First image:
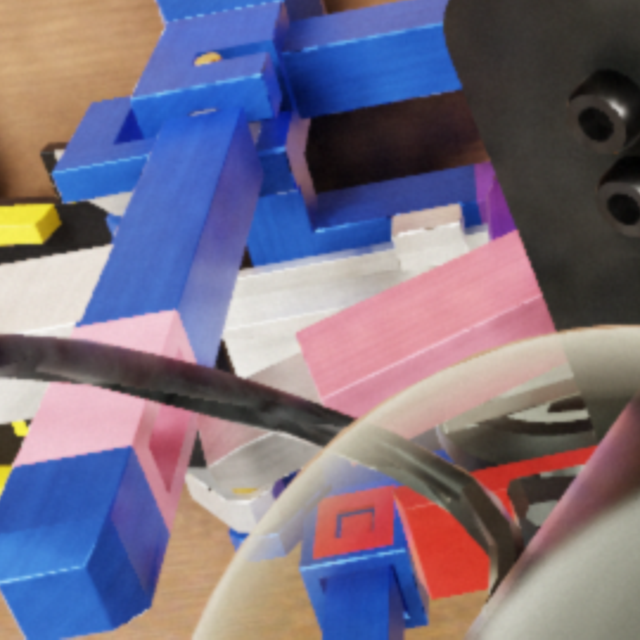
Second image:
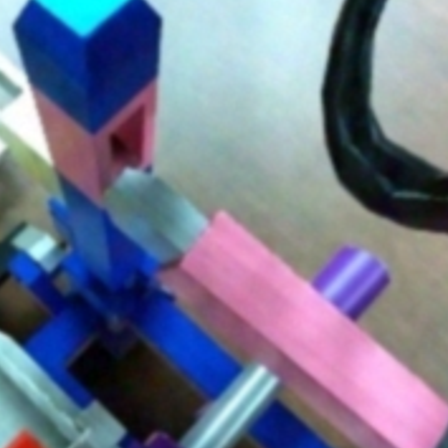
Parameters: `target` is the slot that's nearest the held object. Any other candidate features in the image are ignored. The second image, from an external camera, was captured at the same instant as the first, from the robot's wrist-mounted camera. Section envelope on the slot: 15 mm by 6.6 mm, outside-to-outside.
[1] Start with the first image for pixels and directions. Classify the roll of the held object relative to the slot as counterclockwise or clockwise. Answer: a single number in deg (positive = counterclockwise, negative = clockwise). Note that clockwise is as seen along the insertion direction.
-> +1

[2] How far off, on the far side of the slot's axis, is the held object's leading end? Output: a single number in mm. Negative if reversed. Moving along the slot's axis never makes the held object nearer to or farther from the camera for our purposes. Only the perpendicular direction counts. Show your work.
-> The first image: leading end at [207, 453], slot at [172, 417]
The second image: leading end at [112, 183], slot at [127, 150]
Let g be the gap along the axis, d the offset away from the first image's camera, and s the offset downward in the first image
s ≈ 4.4 mm
In the first image it looks 3.0 mm out along the axis: 0.95 g + 0.31 d = 3.0
In the second image it looks 4.9 mm across the axis (down is positive): 0.85 d + 0.52 s = 4.9
Solving: g = 2.2 mm, d = 3.1 mm
So: +3.1

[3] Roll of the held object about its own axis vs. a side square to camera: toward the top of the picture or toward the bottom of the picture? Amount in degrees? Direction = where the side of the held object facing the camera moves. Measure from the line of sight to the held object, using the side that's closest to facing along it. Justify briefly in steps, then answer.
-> Across its leading end, its midline runs from [198, 438] to [215, 467]
Square to the camera, that would run from [198, 434] to [215, 472]
So it's rolled about 35° toward the bottom of the picture
So: Down, 35°

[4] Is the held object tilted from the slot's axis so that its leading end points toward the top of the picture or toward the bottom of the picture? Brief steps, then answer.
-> Leading end at [207, 453]
30 mm back along its center line: [460, 332]
If it were straight, that would be at [481, 402]
The difference has a component of 73.1 px toward the top of the picture
At about 9.23 px/mm, that's 73.1 / 9.23 = 7.9 mm
Its rear end leans asin(7.9 / 30) = 15° that way, so its leading end points toward the bottom of the picture
So: Down

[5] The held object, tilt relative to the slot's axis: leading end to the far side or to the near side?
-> Near side
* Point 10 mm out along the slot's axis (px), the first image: [265, 400]
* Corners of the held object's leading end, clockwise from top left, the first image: [192, 411], [208, 440], [222, 496], [205, 467]
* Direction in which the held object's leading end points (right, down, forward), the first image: [-0.89, 0.41, -0.19]
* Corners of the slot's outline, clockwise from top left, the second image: [109, 135], [144, 102], [141, 161], [112, 189]
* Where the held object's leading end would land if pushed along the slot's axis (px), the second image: [101, 174]
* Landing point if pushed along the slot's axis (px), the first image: [187, 456]

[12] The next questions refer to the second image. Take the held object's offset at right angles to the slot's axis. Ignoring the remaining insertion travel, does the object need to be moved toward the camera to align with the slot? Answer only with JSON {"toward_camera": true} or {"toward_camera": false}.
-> {"toward_camera": false}

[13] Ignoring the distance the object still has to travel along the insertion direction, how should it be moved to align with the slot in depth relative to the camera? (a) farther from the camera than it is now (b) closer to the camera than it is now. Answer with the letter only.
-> a
